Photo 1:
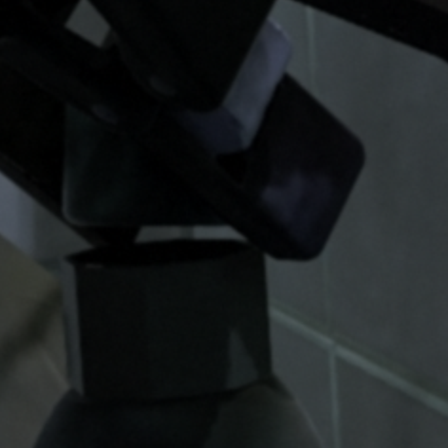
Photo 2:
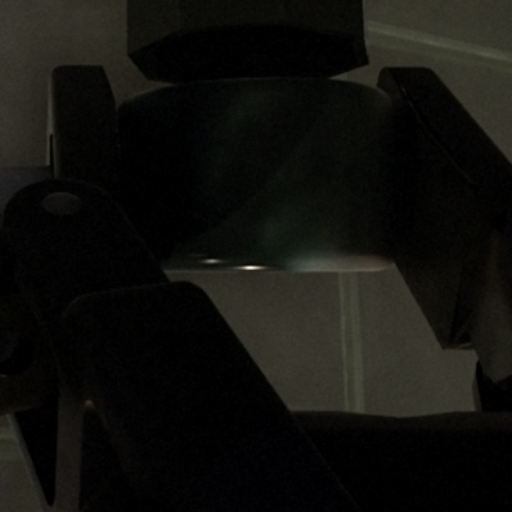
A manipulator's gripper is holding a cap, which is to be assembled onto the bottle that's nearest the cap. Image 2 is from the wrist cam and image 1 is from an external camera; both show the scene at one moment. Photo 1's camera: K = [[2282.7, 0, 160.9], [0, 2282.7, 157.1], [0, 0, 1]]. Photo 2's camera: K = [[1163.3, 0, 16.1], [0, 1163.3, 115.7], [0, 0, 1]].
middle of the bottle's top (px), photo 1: (159, 251)
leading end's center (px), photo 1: (181, 226)
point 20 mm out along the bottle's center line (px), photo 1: (150, 120)
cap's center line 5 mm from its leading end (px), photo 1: (181, 193)
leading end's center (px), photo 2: (250, 95)
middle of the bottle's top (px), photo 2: (250, 60)
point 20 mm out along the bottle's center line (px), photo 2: (255, 213)
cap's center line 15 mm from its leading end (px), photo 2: (254, 208)
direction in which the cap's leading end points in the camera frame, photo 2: [0.00, -0.99, 0.11]
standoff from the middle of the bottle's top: 3.2 mm
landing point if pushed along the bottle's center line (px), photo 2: (250, 72)
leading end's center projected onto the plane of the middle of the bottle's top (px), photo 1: (182, 246)
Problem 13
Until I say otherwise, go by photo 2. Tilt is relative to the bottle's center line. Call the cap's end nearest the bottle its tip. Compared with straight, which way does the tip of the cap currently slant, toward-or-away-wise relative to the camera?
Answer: Toward the camera
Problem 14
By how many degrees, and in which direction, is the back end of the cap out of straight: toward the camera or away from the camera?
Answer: 7.3°, away from the camera
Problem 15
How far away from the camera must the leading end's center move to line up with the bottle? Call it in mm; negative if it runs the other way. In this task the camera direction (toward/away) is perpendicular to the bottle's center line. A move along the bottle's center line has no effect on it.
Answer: -5.5
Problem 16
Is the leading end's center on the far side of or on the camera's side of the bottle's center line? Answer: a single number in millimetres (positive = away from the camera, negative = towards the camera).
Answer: +5.5
